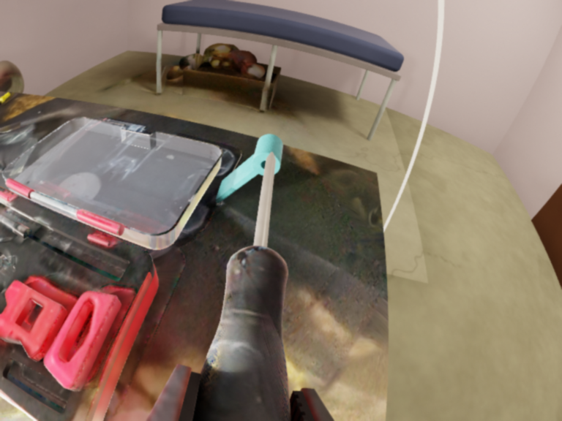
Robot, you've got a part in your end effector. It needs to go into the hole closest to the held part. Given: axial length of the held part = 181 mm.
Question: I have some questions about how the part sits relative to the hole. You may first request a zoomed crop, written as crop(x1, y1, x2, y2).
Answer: crop(240, 100, 340, 200)
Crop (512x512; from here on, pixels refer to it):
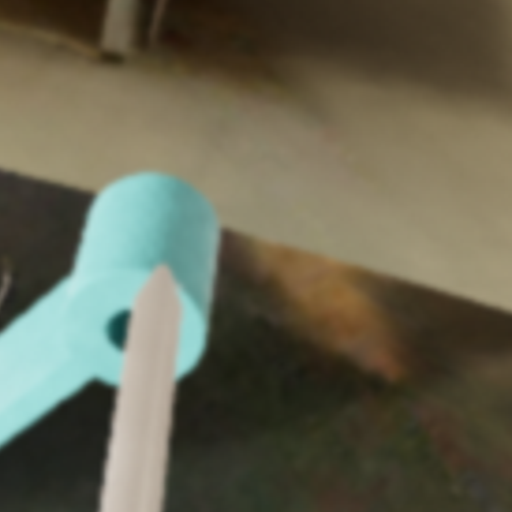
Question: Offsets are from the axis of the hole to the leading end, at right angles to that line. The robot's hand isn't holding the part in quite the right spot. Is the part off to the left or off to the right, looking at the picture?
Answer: It's off to the right.
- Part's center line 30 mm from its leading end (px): [138, 429]
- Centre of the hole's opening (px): [133, 332]
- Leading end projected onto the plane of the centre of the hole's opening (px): [163, 266]
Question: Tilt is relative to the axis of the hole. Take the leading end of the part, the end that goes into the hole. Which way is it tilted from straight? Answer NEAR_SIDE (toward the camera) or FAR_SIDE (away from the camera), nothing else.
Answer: FAR_SIDE
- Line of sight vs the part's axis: 32 deg
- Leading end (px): [162, 269]
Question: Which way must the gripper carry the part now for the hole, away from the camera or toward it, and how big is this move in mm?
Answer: Away from the camera, 10 mm.
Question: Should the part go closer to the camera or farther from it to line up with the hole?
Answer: Farther
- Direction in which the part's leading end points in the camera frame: [0.06, -0.69, 0.73]
